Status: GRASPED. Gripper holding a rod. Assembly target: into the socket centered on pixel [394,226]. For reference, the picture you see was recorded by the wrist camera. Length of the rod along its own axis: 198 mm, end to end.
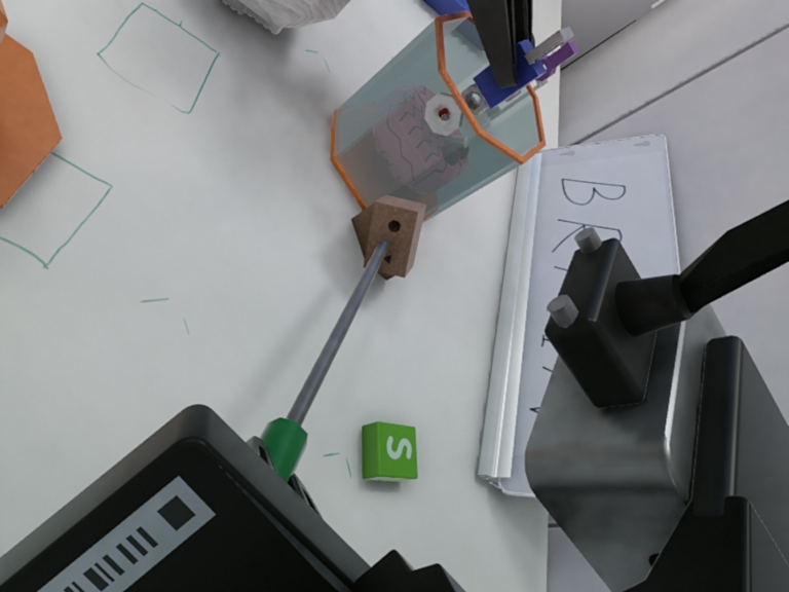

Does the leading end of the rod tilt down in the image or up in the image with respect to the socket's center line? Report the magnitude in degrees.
up, 15°
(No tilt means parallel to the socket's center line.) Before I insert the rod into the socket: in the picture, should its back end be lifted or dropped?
Lifted
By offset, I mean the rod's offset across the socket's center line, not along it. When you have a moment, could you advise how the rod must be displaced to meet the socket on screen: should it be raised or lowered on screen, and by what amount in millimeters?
Raised, 8.6 mm
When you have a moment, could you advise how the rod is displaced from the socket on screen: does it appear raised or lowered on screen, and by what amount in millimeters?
Lowered, 8.6 mm
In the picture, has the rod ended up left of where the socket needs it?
Yes
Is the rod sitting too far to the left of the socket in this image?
Yes
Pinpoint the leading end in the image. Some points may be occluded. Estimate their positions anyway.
(386, 240)
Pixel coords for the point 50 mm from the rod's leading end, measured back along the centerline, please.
(363, 284)
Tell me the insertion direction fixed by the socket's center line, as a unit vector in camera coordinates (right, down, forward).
[0.22, -0.29, 0.93]
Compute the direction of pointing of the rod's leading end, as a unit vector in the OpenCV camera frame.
[0.21, -0.52, 0.82]
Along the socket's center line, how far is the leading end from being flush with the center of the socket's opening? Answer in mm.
0.6 mm
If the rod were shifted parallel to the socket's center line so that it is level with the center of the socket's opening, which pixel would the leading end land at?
(386, 240)
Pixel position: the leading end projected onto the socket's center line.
(394, 226)
